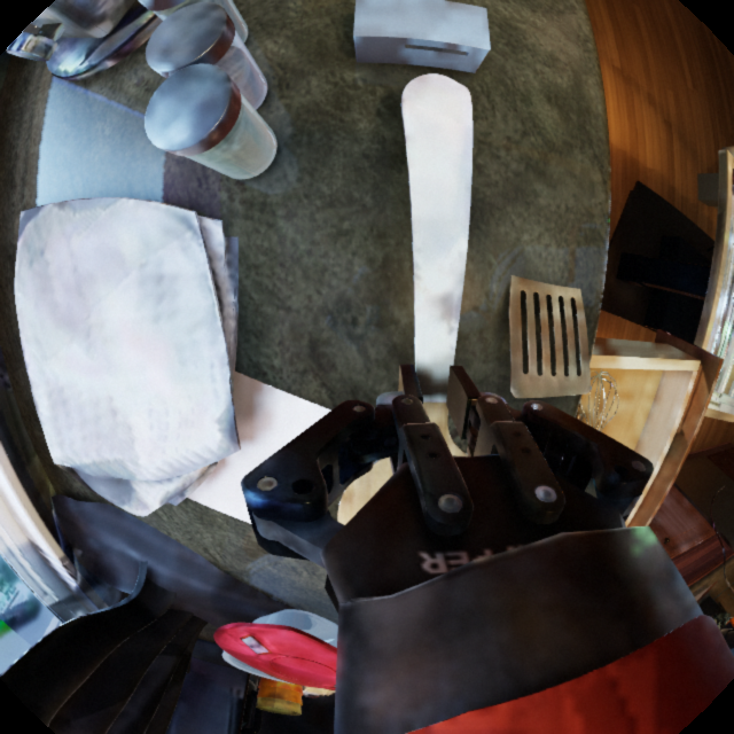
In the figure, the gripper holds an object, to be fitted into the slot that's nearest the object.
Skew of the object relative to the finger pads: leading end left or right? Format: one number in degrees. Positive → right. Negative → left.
0
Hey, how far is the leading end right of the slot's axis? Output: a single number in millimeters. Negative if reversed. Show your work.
Leading end at (435, 75), slot at (437, 49)
Gap along the axis ≈ 30.2 mm
Pushed straight in, it lands at (435, 36)
Its miss has a component of 1.6 px left
Scale that way ≈ 1.68 px/mm
Offset = 1.6 / 1.68 = 1.0 mm
Answer: -1.0
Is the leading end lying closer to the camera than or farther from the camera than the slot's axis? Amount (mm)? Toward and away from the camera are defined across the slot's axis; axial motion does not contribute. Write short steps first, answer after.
Leading end at (435, 75), slot at (437, 49)
Gap along the axis ≈ 30.2 mm
Pushed straight in, it lands at (435, 36)
Its miss has a component of 13.0 px closer to the camera
Scale that way ≈ 0.82 px/mm
Offset = 13.0 / 0.82 = 15.9 mm
Answer: 15.9 mm closer
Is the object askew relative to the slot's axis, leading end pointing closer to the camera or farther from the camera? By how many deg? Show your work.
Leading end at (435, 75)
50 mm back along its center line: (439, 147)
If it were straight, that would be at (435, 151)
The difference has a component of 3.6 px closer to the camera
At about 0.52 px/mm, that's 3.6 / 0.52 = 6.9 mm
Its back end leans asin(6.9 / 50) = 8° that way, so its leading end points farther from the camera
Answer: 8° farther
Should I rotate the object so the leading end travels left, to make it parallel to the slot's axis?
no
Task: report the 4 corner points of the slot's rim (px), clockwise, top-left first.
(405, 44), (469, 52), (467, 56), (404, 48)
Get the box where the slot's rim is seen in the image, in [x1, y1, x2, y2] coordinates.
[404, 44, 469, 56]
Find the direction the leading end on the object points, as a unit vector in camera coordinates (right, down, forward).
[0.02, -0.97, -0.23]
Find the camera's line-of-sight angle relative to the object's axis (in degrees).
52
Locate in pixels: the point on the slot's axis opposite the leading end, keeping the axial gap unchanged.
(437, 86)
